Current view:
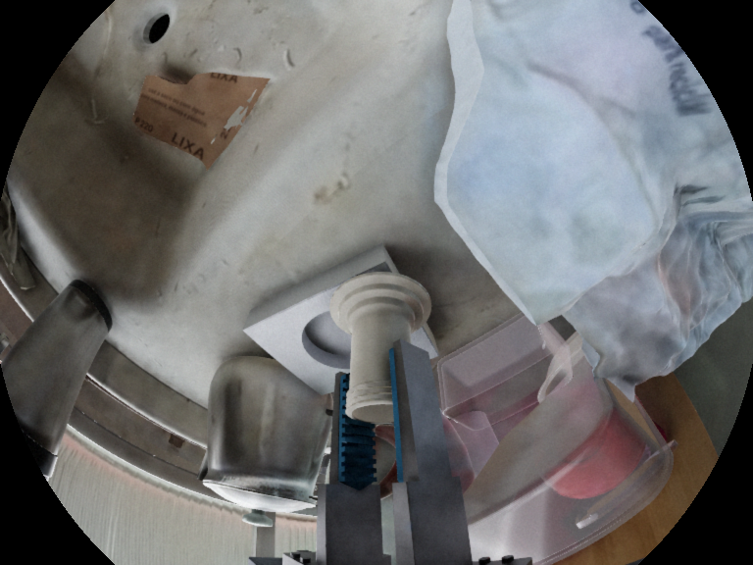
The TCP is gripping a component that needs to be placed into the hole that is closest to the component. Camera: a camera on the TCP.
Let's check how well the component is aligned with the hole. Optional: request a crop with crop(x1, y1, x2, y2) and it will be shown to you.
crop(200, 130, 610, 540)
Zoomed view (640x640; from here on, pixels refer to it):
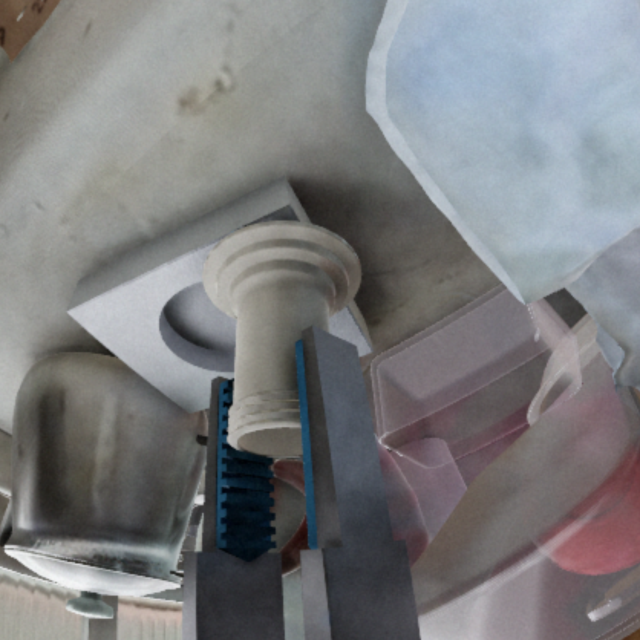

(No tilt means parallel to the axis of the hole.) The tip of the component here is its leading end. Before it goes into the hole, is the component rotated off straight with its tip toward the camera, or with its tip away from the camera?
It's rotated with its tip toward the camera.

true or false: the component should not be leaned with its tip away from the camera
false

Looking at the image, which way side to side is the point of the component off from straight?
Right

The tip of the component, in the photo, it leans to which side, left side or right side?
right

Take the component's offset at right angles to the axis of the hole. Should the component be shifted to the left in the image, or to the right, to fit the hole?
It should be shifted to the left.

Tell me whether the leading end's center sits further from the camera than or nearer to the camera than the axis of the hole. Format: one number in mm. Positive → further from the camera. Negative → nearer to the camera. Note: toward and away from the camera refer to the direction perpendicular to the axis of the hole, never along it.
-31

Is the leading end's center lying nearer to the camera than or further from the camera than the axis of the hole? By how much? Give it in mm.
nearer, 31 mm
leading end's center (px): (282, 279)
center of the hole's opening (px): (230, 331)
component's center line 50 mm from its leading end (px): (285, 429)
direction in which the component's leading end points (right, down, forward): [-0.01, -0.69, 0.73]
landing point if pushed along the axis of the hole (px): (280, 268)
